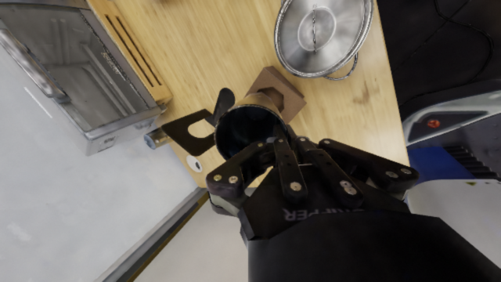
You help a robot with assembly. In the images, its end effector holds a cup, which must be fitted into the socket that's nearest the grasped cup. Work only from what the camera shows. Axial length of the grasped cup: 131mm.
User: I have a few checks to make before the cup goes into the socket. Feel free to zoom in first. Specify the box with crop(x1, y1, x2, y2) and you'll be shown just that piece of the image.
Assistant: crop(220, 60, 320, 160)
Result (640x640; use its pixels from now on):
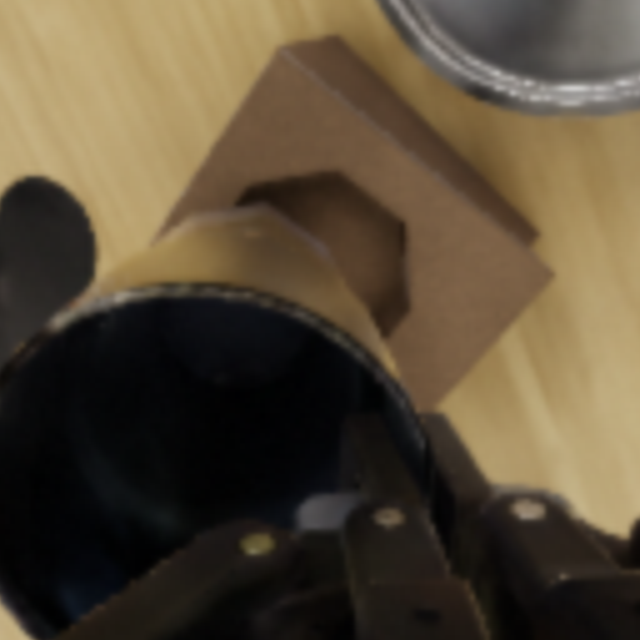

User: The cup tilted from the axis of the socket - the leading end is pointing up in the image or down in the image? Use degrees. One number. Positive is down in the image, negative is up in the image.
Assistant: 0

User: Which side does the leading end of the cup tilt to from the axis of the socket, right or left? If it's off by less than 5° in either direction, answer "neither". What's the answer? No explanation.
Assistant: neither

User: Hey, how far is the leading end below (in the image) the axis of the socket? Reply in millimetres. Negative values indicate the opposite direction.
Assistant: +4.3

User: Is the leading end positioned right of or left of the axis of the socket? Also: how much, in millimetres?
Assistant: Left, 17.5 mm
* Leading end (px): [242, 300]
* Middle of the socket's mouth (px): [305, 283]
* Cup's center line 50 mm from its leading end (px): [230, 358]
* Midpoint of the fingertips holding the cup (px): [389, 459]
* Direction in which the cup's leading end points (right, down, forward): [0.10, -0.48, 0.87]

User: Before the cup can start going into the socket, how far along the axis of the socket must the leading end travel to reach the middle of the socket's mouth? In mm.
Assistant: Unclear from nearly end-on: about 0 to 21 mm. A side view would help.
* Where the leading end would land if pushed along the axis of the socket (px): [243, 296]
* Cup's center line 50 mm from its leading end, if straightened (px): [232, 359]
